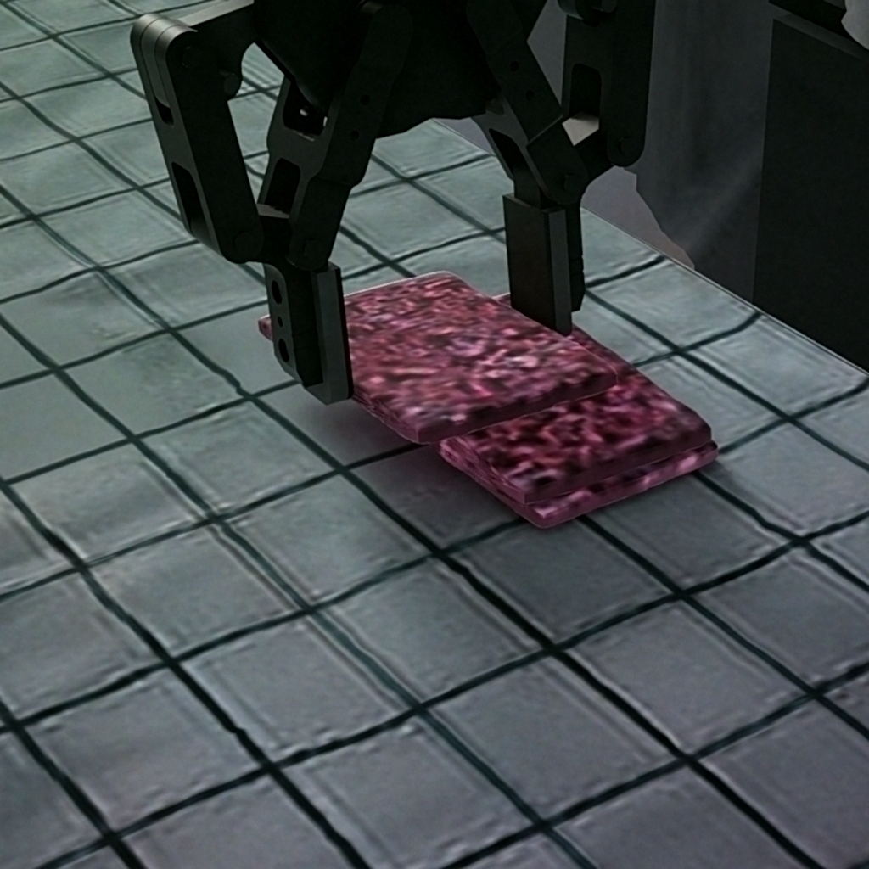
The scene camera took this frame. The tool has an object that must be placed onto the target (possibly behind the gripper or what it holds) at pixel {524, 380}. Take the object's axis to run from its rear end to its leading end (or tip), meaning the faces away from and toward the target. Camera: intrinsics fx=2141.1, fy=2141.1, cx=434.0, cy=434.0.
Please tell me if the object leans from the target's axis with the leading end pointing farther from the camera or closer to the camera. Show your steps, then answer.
If it were straight, the object would be seen about 61° from end-on
It's seen about 67° from end-on
Its rear end leans 67 - 61 = 6° farther from the camera, so its leading end points closer to the camera
Answer: closer
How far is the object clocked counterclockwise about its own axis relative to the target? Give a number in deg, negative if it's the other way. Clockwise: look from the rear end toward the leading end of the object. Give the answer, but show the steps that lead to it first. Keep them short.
Across its leading end, its midline runs from (330, 389) to (529, 331)
Matched to the target, that would run from (331, 390) to (527, 330)
So it's rolled about 2° clockwise
Answer: -2
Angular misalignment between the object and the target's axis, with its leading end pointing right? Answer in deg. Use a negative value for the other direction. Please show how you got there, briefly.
Leading end at (431, 359)
10 mm back along its center line: (428, 325)
If it were straight, that would be at (431, 327)
The difference has a component of 2.8 px left
At about 3.75 px/mm, that's 2.8 / 3.75 = 0.7 mm
Its rear end leans asin(0.7 / 10) = 4° that way, so its leading end points right
Answer: 4
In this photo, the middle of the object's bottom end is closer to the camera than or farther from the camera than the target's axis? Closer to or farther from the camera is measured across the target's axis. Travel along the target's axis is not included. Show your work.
Leading end at (431, 359), target at (524, 380)
Gap along the axis ≈ 7.5 mm
Pushed straight on, it lands at (432, 383)
Its miss has a component of 3.2 px closer to the camera
Scale that way ≈ 1.85 px/mm
Offset = 3.2 / 1.85 = 1.7 mm
Answer: closer
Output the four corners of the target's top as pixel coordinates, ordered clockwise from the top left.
(343, 337), (527, 285), (719, 426), (521, 492)
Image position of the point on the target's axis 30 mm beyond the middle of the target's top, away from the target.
(525, 282)
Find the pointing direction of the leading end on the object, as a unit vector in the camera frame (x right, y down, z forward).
[0.09, 0.91, 0.42]
